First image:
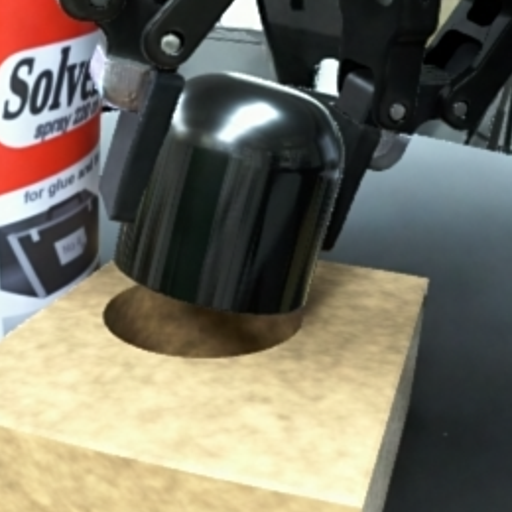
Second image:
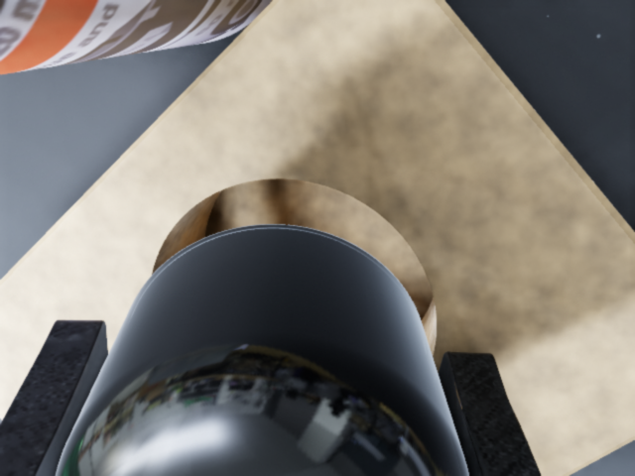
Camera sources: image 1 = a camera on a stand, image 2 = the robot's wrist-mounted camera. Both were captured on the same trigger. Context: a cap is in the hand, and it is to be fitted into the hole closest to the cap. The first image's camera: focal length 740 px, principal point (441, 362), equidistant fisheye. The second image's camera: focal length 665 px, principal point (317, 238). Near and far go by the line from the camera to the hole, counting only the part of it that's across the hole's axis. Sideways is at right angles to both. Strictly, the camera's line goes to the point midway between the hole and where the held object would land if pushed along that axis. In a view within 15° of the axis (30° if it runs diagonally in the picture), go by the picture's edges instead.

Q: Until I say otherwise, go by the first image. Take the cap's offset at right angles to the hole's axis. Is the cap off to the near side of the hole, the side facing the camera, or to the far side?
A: near
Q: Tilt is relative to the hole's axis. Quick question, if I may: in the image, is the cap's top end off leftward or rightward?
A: It is off 11.3° rightward.
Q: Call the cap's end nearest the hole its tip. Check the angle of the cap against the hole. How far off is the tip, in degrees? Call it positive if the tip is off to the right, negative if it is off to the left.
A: -11.3°
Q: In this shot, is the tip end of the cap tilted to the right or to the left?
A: It's tilted to the left.
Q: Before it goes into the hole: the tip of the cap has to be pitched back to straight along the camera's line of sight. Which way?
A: Away from the lens
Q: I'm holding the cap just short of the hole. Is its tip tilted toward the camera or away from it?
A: Toward the camera.
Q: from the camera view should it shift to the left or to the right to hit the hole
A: to the left
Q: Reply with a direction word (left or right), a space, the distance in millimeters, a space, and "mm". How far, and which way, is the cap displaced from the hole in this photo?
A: right 1.7 mm
